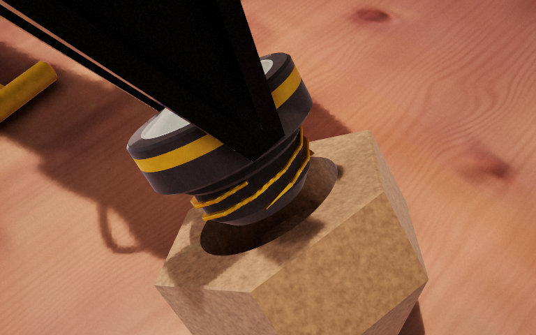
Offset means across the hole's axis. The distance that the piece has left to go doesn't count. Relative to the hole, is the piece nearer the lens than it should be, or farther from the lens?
Nearer
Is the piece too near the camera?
Yes
